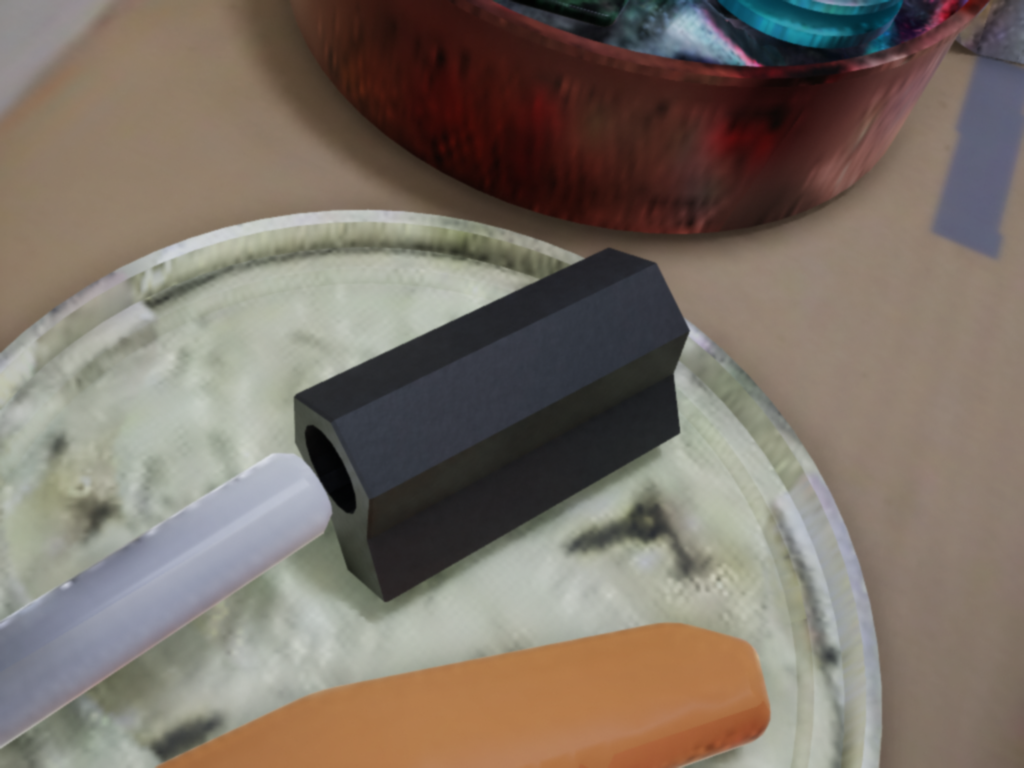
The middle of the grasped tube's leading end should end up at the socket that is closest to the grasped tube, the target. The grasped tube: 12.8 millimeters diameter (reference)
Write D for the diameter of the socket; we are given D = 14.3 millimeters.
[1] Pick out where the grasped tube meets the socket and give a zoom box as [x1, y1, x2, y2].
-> [0, 158, 610, 768]
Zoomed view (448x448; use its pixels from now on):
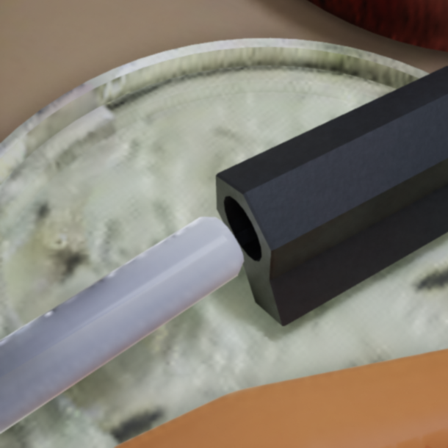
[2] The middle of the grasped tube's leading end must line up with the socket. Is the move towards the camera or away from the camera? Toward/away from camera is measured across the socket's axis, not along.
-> away
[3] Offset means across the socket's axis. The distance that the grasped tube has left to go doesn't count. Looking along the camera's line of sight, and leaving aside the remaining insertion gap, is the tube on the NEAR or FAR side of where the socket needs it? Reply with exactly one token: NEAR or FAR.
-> NEAR
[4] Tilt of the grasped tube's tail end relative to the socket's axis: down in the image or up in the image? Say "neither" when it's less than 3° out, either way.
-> down
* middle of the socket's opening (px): (242, 228)
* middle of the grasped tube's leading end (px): (227, 240)
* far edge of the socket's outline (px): (233, 233)
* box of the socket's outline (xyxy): [223, 196, 261, 261]
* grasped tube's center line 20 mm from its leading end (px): (135, 299)
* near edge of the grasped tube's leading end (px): (236, 236)
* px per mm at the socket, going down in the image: 5.0
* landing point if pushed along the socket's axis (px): (253, 227)
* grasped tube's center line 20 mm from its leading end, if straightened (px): (129, 290)
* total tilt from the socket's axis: 6°
